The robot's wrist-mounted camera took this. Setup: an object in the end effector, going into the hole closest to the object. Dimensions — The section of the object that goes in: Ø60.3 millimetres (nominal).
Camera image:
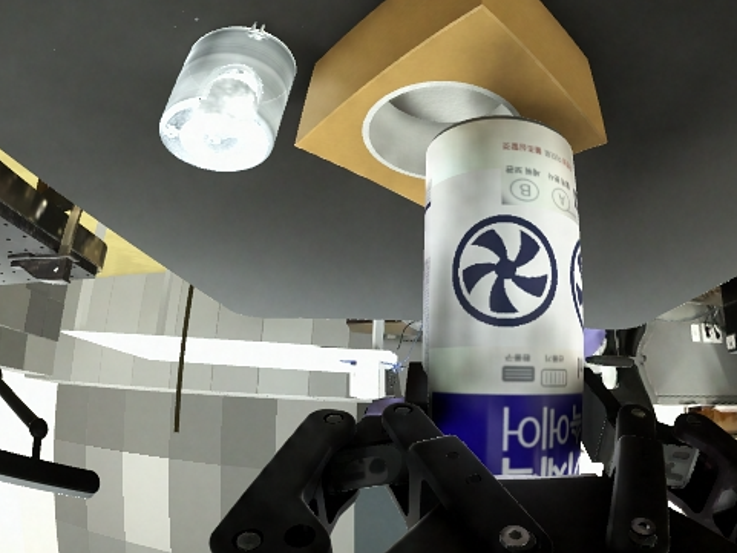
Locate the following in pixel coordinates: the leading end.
[499, 152]

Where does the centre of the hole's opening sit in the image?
[443, 137]

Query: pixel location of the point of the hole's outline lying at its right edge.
[519, 138]

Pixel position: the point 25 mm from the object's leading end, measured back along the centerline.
[501, 206]

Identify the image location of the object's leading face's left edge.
[429, 153]

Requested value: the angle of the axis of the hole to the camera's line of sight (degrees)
51

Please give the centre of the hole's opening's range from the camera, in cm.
18.6 cm

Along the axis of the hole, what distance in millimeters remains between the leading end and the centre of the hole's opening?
6 mm

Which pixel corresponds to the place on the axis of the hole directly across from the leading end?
[443, 148]

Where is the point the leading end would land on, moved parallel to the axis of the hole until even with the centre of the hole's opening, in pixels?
[498, 142]

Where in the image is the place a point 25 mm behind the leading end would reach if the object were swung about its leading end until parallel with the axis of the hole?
[501, 202]

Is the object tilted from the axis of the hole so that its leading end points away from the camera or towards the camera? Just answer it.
Towards

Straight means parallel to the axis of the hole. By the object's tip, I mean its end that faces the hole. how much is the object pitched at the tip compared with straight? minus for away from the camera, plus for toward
+7°

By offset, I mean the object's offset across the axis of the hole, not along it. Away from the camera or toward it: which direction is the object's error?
Away from the camera.
